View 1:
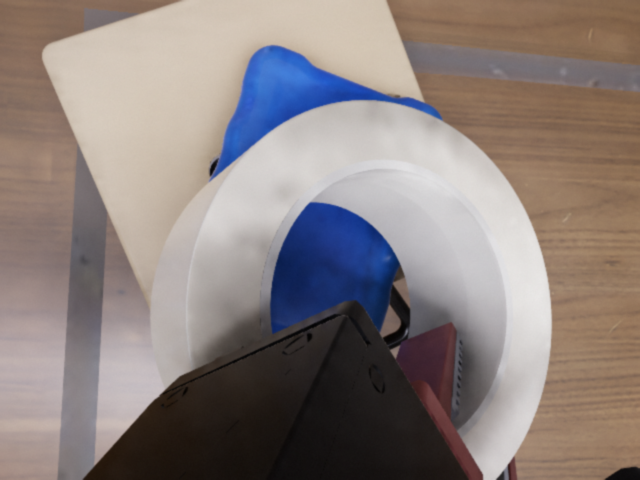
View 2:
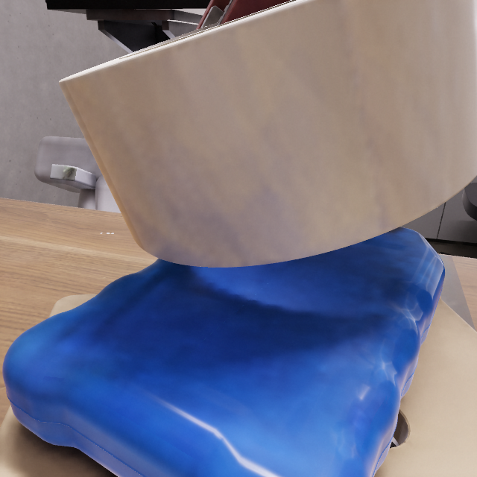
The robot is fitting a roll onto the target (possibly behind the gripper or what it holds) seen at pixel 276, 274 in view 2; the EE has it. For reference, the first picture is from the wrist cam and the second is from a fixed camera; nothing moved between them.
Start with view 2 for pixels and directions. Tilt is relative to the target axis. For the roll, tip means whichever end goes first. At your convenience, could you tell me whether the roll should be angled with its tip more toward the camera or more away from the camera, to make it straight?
Toward

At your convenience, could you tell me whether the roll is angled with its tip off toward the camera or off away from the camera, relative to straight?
Away

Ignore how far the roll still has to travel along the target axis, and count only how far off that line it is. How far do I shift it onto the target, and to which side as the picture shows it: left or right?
3.7 mm to the left

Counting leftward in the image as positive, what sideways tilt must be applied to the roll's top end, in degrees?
-17°

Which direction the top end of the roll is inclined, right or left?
It is inclined to the left.

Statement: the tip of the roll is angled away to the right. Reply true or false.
true

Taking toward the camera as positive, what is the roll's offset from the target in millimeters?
-29.1 mm

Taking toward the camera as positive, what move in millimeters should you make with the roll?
29.1 mm

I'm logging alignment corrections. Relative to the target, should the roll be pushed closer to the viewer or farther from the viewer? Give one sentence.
It should be pushed closer to the viewer.
